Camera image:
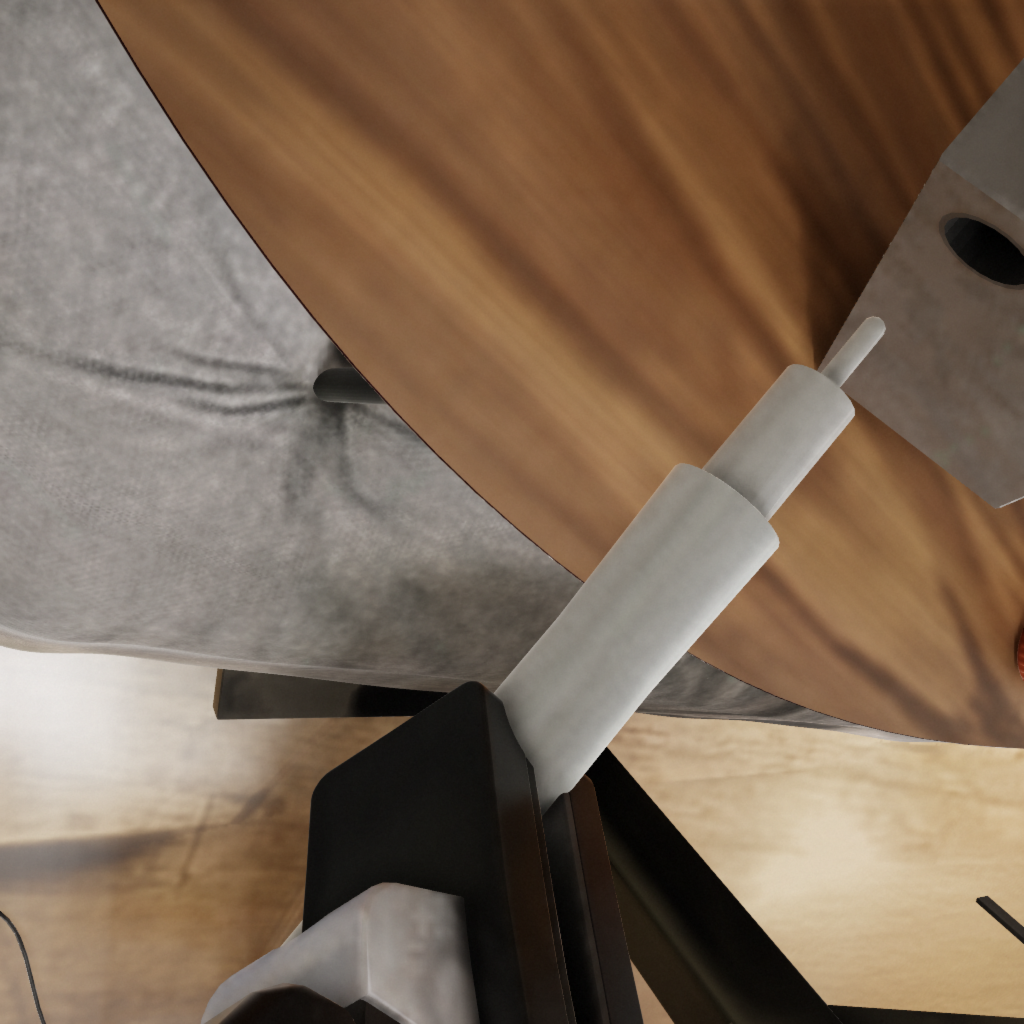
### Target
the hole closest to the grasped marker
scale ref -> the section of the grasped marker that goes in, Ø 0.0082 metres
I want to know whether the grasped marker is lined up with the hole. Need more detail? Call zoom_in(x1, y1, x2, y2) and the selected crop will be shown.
zoom_in(454, 0, 1024, 570)
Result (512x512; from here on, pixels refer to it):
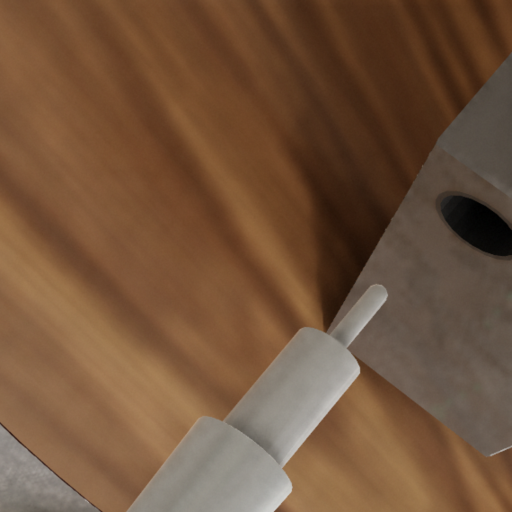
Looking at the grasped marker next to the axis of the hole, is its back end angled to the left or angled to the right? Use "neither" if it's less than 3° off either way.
neither
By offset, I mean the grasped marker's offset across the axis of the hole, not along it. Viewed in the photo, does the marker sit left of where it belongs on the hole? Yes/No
Yes
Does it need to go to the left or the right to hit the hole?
right
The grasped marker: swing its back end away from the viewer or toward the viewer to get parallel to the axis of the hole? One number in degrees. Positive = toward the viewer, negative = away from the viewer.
-7
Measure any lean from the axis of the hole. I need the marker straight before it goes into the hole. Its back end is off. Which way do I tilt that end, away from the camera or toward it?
Away from the camera.
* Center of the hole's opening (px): x=478, y=226
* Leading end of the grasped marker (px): x=382, y=287
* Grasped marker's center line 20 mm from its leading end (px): x=273, y=418
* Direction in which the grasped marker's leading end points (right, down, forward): [0.65, -0.75, 0.13]
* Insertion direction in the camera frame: [0.65, -0.76, 0.01]
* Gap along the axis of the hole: 12.2 mm
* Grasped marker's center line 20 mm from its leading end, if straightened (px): x=268, y=421
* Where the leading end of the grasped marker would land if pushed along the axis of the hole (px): x=452, y=206
